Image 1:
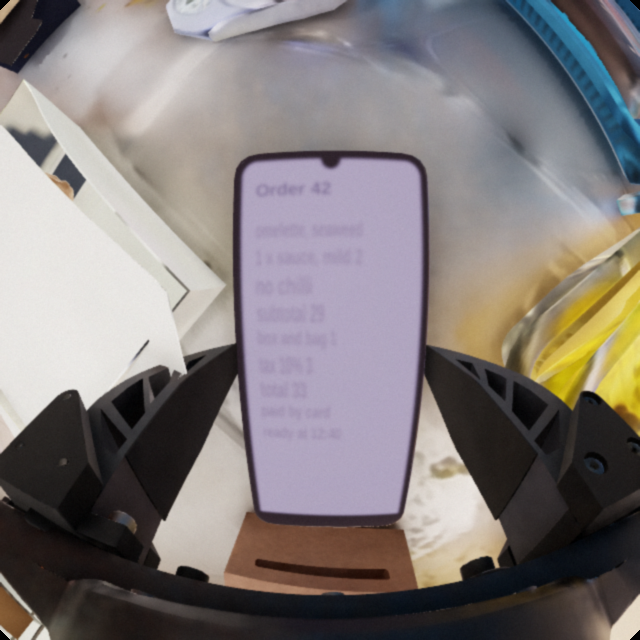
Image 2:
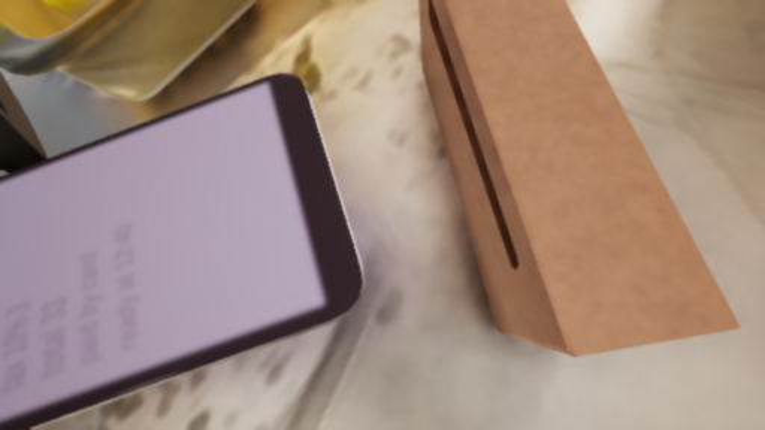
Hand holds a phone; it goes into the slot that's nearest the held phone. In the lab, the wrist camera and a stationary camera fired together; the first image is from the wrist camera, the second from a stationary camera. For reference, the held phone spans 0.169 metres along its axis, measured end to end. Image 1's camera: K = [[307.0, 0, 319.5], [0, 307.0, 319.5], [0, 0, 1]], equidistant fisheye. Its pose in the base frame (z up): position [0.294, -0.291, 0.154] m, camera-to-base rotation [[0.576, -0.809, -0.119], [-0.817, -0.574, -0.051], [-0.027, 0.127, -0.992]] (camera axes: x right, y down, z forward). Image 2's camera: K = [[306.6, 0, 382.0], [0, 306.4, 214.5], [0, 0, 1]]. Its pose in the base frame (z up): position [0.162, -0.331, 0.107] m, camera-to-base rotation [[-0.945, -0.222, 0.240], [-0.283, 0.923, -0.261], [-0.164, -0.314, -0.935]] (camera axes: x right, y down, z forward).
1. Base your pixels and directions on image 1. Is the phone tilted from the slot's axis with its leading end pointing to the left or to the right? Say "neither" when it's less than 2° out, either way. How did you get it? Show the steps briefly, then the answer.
Leading end at (328, 524)
50 mm back along its center line: (329, 445)
If it were straight, that would be at (346, 444)
The difference has a component of 15.7 px to the left
At about 2.32 px/mm, that's 15.7 / 2.32 = 6.8 mm
Its back end leans asin(6.8 / 50) = 8° that way, so its leading end points to the right
Answer: right

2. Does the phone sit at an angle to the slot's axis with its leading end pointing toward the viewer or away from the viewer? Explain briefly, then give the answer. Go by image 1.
Leading end at (328, 524)
50 mm back along its center line: (329, 445)
If it were straight, that would be at (346, 444)
The difference has a component of 2.8 px toward the viewer
At about 1.14 px/mm, that's 2.8 / 1.14 = 2.5 mm
Its back end leans asin(2.5 / 50) = 3° that way, so its leading end points away from the viewer
Answer: away

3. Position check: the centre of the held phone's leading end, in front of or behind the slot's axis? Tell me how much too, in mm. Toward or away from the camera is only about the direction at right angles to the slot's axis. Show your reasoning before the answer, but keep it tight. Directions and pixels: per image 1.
Image 1: leading end at (328, 524), slot at (323, 570)
Image 2: leading end at (332, 170), slot at (464, 115)
Let g be the gap along the axis, d the offset away from image 1's camera, and s the offset to the right in image 1
s ≈ -3.6 mm
In image 1 it looks 25.3 mm out along the axis: 0.6 g + 0.8 d + 0.01 s = 25.3
In image 2 it looks 35.6 mm out along the axis: 0.98 g + 0.2 d + 0.09 s = 35.6
Solving: g = 35.7 mm, d = 4.9 mm
Answer: behind, 4.9 mm

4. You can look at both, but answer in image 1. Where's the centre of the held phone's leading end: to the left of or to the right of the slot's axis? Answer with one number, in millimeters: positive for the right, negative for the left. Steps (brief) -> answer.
Leading end at (328, 524), slot at (323, 570)
Gap along the axis ≈ 35.8 mm
Pushed straight in, it lands at (318, 563)
Its miss has a component of 6.3 px to the left
Scale that way ≈ 1.77 px/mm
Offset = 6.3 / 1.77 = 3.6 mm
Answer: -3.6
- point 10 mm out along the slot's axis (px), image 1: (326, 561)
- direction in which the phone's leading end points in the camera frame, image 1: [0.00, 0.99, 0.15]
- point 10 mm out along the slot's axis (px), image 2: (424, 126)
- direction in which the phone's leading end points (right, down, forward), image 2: [0.94, -0.34, -0.02]
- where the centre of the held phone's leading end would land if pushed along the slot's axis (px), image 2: (465, 137)
